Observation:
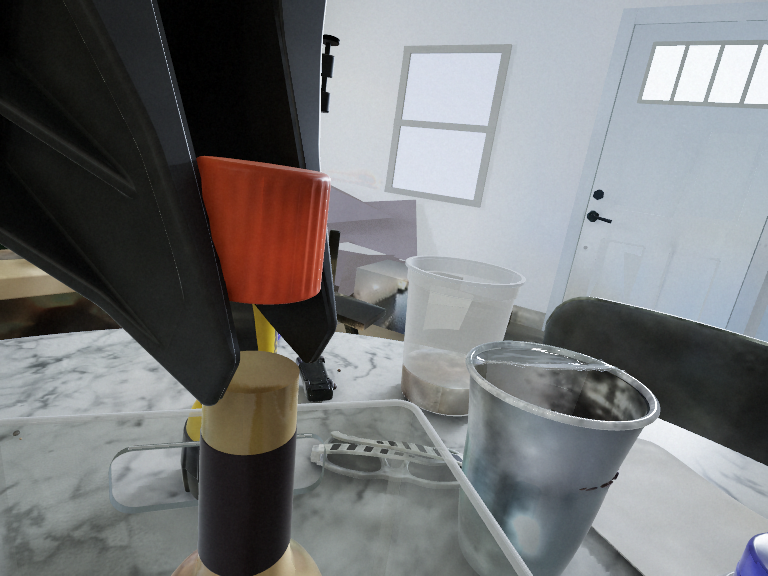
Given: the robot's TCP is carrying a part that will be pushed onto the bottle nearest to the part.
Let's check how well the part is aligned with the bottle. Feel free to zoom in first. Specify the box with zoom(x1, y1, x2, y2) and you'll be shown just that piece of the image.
zoom(70, 40, 510, 480)
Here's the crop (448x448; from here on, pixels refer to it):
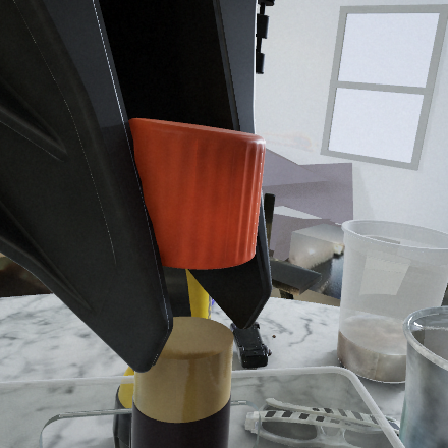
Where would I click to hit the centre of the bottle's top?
(186, 335)
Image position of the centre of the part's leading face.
(191, 247)
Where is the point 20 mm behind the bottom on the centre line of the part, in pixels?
(198, 138)
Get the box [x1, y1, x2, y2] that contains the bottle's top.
[134, 315, 233, 359]
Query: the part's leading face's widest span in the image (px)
132 px
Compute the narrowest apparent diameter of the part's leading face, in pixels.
39 px
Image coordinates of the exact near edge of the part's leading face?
(190, 269)
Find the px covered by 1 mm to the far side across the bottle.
2.1
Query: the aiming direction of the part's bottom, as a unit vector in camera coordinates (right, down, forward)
[-0.15, 0.95, 0.28]
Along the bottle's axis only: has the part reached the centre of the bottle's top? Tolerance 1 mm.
No
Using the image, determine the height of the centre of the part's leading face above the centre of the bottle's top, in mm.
22.2 mm
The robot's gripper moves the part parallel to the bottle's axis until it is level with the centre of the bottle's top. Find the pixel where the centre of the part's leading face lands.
(186, 353)
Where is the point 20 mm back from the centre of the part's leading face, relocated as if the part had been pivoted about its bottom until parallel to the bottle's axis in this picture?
(197, 138)
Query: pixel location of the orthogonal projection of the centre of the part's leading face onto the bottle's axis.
(191, 237)
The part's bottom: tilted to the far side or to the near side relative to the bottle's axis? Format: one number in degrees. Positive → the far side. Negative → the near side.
1
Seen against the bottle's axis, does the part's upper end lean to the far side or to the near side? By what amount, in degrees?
Near side, 1 degree
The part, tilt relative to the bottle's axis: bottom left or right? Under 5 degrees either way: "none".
none
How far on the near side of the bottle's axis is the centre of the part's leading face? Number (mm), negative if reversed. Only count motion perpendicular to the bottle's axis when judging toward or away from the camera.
7.7
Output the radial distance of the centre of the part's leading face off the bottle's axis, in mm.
7.7 mm
